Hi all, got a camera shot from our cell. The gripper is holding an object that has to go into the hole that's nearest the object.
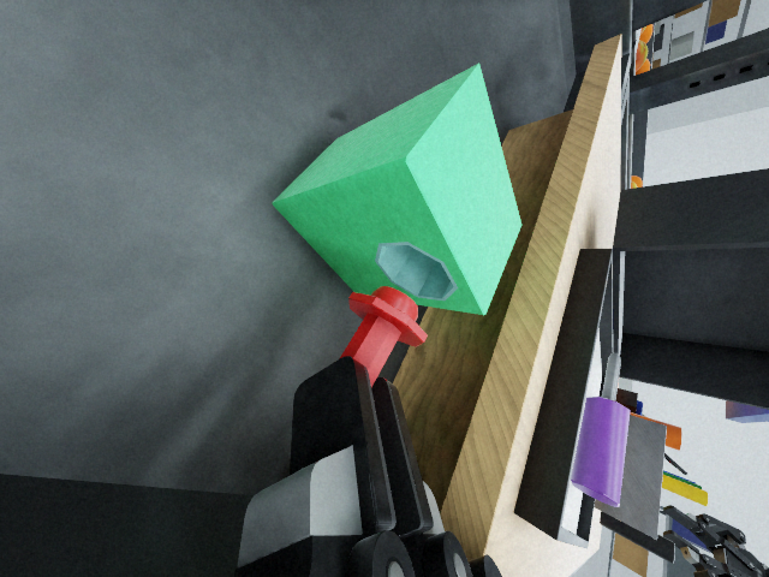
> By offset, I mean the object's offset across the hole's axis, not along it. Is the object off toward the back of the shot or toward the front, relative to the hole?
Toward the front
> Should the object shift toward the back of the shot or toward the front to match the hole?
Toward the back
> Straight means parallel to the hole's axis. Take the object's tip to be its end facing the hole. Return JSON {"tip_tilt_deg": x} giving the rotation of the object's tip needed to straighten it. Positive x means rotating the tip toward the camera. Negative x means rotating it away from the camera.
{"tip_tilt_deg": -4}
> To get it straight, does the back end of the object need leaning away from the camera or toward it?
Toward the camera
